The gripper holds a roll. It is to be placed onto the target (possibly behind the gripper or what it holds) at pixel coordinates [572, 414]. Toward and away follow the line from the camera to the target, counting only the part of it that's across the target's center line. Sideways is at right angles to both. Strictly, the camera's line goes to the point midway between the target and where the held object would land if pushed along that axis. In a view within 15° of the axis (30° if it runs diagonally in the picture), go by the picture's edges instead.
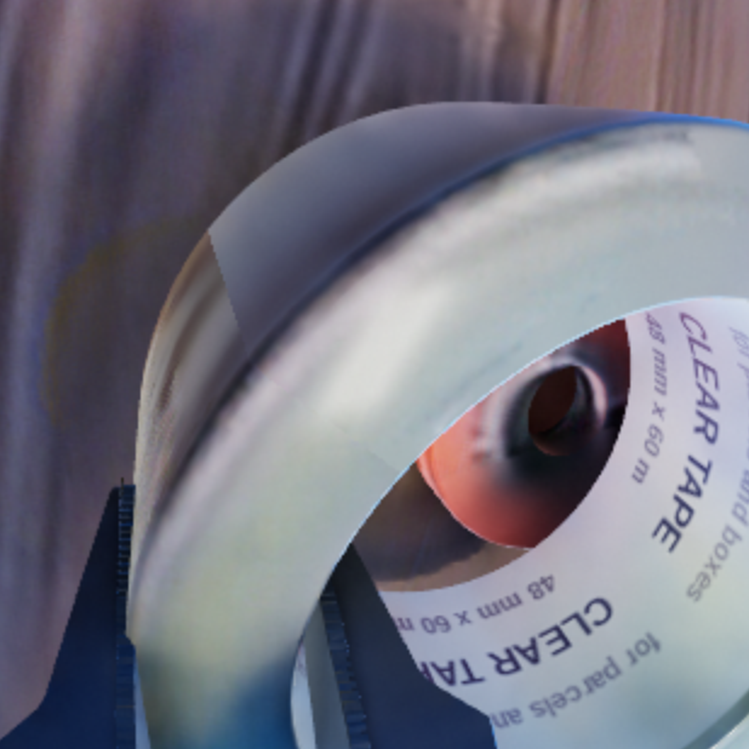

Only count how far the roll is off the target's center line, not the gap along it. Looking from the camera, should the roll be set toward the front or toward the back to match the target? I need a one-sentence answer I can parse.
It should be set toward the back.
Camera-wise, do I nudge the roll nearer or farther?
farther
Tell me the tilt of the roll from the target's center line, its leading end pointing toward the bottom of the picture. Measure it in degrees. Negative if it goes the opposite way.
-3
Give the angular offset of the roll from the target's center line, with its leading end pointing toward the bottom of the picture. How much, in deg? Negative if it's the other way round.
-3
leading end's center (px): (452, 418)
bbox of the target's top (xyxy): [428, 258, 689, 551]
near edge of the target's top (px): (465, 326)
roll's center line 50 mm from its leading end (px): (581, 572)
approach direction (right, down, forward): [-0.13, -0.32, 0.94]
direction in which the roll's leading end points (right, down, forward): [-0.13, -0.39, 0.91]
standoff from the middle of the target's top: 9 mm
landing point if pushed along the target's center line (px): (435, 403)
